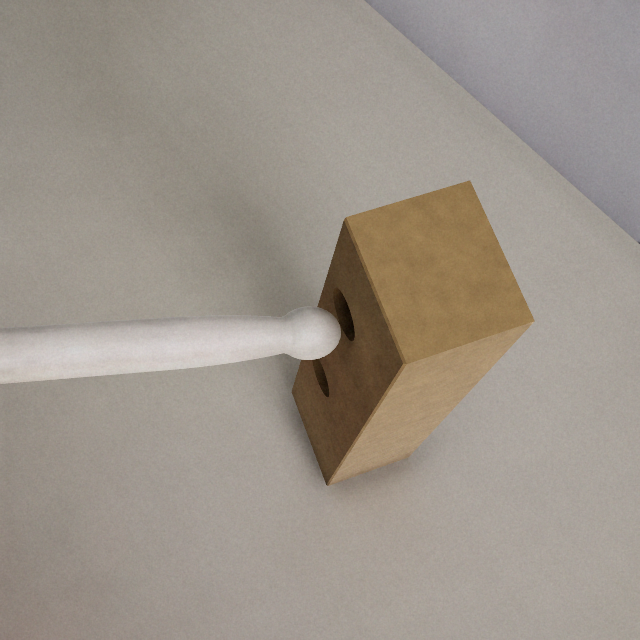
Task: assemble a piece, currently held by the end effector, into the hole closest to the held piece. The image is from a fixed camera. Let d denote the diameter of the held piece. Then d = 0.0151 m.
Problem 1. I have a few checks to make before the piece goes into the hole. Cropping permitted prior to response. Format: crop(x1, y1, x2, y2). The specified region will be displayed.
crop(150, 220, 380, 450)
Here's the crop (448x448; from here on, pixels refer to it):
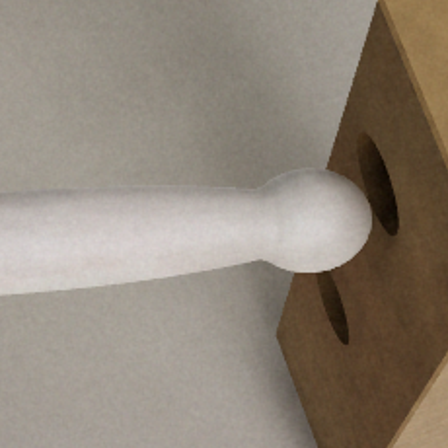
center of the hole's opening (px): [377, 183]
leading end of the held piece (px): [369, 216]
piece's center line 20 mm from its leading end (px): [238, 225]
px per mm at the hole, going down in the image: 6.9
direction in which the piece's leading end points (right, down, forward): [0.94, -0.06, 0.34]
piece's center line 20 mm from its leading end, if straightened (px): [240, 257]
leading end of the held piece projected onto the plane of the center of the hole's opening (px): [380, 212]

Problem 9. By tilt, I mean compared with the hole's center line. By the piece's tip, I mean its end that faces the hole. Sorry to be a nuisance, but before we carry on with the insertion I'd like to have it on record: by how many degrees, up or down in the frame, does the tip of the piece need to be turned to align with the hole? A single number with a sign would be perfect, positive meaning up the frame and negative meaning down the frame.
+13°

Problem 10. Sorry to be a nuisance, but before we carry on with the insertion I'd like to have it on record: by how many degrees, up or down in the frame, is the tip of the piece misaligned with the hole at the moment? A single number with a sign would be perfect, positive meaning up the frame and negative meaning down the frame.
-13°

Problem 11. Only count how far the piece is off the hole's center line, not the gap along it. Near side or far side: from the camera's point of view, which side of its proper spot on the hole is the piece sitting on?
Far side

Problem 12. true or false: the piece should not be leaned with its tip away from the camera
true

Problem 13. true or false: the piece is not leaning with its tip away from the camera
false
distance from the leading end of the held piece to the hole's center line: 5 mm
